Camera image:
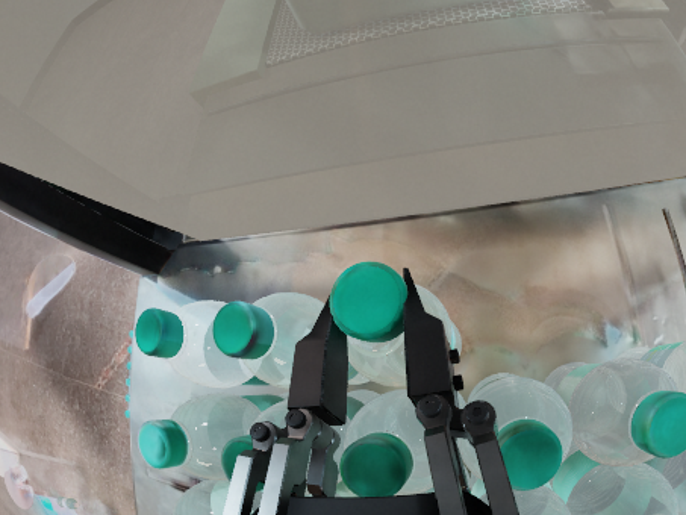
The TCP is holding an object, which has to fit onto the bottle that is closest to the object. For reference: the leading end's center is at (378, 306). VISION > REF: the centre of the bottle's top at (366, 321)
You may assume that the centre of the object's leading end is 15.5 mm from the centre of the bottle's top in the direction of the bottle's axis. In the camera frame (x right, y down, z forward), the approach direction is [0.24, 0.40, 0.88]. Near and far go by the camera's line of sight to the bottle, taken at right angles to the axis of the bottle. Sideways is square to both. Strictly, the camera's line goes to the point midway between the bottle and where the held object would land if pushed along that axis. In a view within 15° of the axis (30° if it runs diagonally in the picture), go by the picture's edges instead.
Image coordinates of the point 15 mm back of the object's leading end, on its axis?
(367, 300)

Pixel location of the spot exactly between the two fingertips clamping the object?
(373, 277)

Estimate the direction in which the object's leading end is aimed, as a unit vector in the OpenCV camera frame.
[0.24, 0.39, 0.89]

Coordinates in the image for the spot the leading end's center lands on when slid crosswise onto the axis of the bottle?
(355, 317)

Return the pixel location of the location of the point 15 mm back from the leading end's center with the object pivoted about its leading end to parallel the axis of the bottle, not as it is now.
(367, 299)

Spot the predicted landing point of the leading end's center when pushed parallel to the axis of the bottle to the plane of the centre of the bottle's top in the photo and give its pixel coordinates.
(386, 311)

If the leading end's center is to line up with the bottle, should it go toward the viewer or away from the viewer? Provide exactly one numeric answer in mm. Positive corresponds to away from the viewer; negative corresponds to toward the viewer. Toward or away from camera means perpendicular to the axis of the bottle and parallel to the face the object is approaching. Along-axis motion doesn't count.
6.5

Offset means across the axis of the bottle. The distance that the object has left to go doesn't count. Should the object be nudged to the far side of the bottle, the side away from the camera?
Yes
